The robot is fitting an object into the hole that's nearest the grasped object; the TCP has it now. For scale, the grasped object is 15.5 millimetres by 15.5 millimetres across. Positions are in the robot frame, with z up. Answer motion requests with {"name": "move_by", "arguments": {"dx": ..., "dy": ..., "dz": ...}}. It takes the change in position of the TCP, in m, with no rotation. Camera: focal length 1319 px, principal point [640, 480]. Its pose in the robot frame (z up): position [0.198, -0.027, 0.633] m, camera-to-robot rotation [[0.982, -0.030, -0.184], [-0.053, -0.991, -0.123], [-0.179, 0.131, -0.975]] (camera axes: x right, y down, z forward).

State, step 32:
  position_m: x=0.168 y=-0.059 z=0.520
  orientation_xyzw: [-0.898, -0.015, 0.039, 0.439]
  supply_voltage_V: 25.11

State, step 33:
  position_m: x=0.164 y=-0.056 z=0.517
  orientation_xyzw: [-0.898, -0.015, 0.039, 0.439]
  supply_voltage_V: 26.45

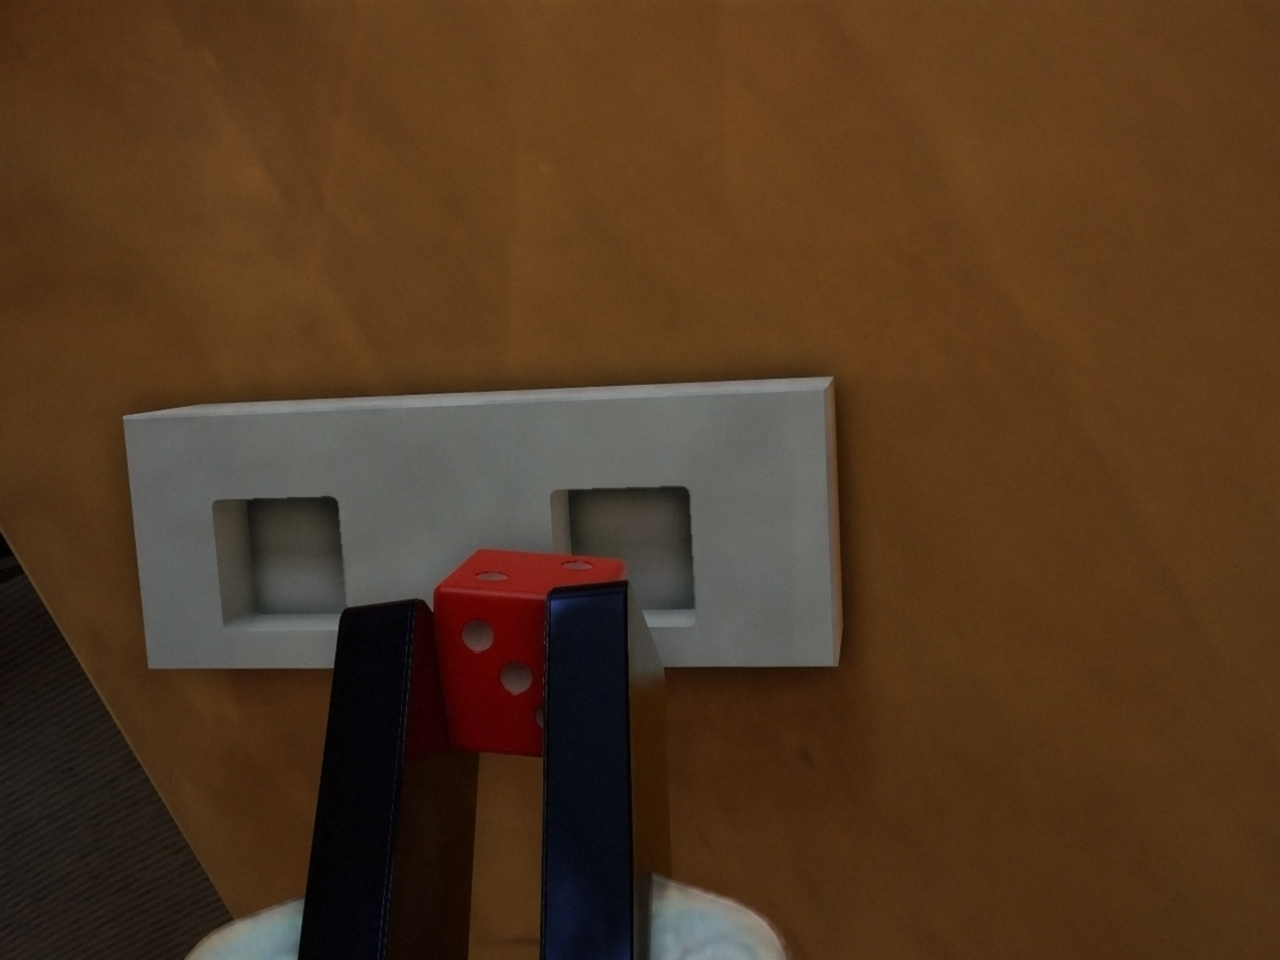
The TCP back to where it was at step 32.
{"name": "move_by", "arguments": {"dx": 0.004, "dy": -0.003, "dz": 0.003}}

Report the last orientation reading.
[-0.898, -0.015, 0.039, 0.439]

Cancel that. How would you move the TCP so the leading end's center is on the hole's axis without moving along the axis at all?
{"name": "move_by", "arguments": {"dx": 0.002, "dy": 0.001, "dz": 0.000}}
